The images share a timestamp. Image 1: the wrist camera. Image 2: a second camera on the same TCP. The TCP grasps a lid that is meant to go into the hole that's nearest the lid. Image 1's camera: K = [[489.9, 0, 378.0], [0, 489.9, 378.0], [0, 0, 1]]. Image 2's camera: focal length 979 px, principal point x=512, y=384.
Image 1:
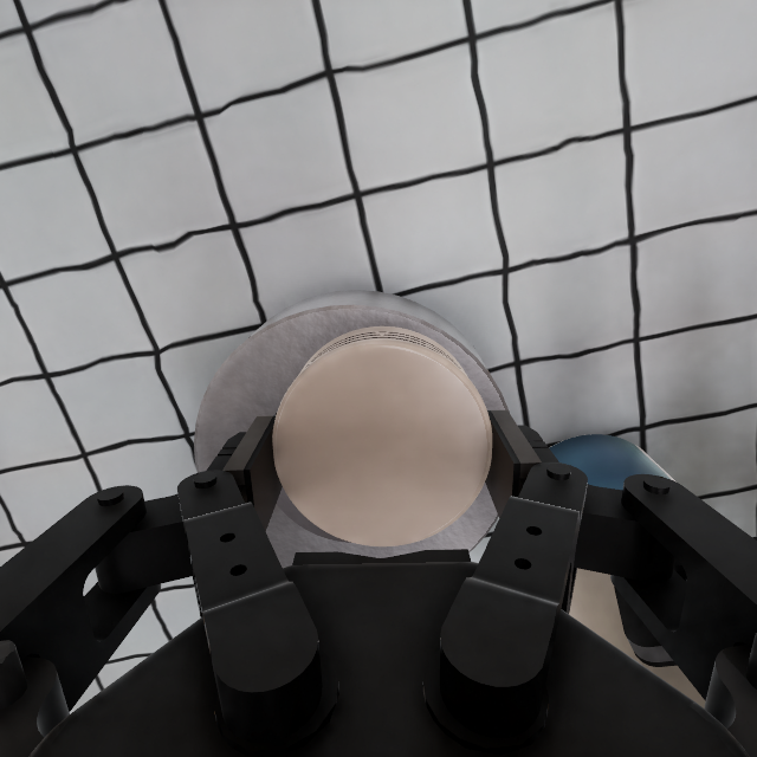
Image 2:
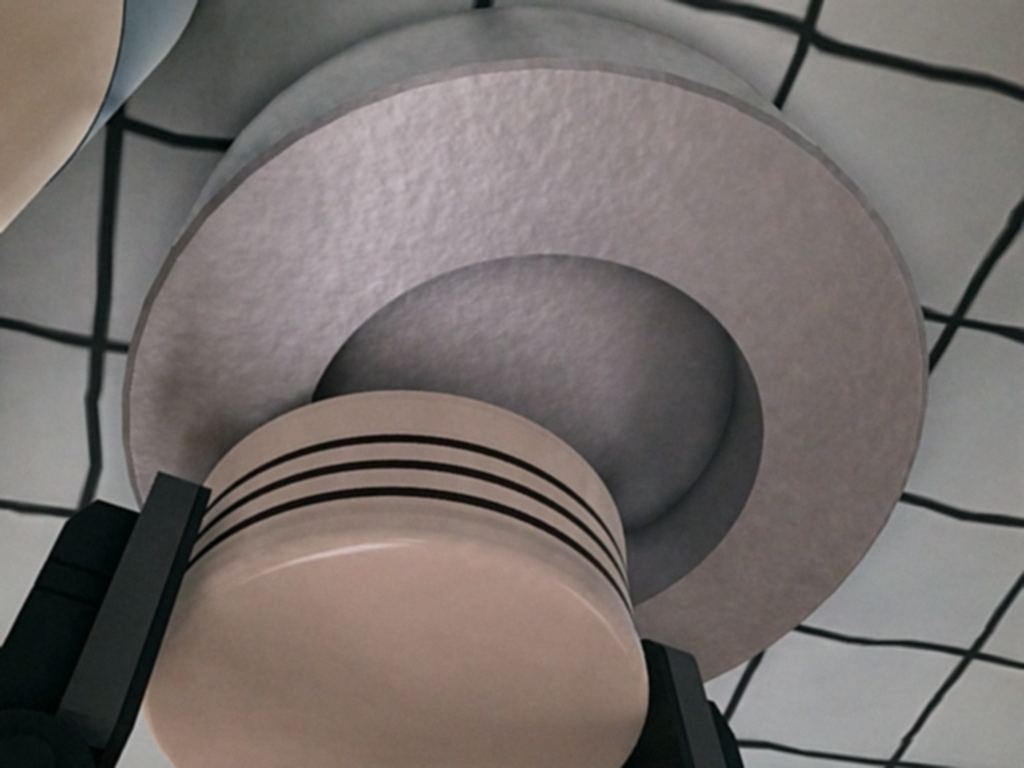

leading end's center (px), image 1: x=382, y=419
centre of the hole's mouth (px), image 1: x=354, y=464
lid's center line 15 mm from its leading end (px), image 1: x=382, y=435
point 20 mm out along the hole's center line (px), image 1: x=349, y=495
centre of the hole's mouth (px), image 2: x=535, y=466
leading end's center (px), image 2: x=409, y=563
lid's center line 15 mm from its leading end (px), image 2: x=403, y=645
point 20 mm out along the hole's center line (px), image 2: x=550, y=558
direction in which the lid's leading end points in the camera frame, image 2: [-0.03, -0.58, 0.81]
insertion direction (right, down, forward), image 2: [-0.08, -0.53, 0.85]
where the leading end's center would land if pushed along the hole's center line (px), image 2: x=410, y=539
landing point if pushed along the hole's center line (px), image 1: x=382, y=413

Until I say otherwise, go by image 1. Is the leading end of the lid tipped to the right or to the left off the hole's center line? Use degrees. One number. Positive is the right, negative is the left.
0

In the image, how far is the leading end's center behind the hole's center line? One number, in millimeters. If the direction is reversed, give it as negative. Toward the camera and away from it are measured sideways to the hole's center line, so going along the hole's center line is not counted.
-21.2

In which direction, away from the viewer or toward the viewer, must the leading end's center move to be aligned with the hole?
away

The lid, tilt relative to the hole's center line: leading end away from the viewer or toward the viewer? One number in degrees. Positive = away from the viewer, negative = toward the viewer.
5

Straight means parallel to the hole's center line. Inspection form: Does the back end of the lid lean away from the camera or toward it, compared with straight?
The back end leans 5° toward the camera.

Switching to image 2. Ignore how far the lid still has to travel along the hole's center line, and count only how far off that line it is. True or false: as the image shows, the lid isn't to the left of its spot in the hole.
False

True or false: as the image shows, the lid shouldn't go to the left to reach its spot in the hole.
True
